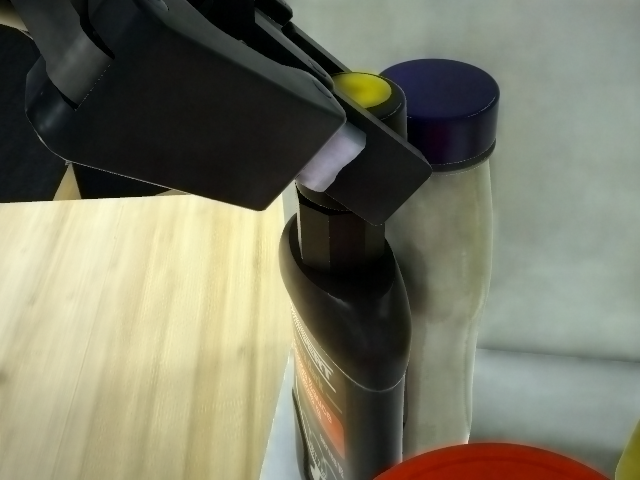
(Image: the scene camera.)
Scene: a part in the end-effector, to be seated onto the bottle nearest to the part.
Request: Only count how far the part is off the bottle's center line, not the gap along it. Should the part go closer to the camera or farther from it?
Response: Closer
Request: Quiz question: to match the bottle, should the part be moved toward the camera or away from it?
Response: Toward it
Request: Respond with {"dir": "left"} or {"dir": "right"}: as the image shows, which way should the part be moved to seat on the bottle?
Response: {"dir": "left"}
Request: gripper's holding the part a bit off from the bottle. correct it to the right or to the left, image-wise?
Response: to the left
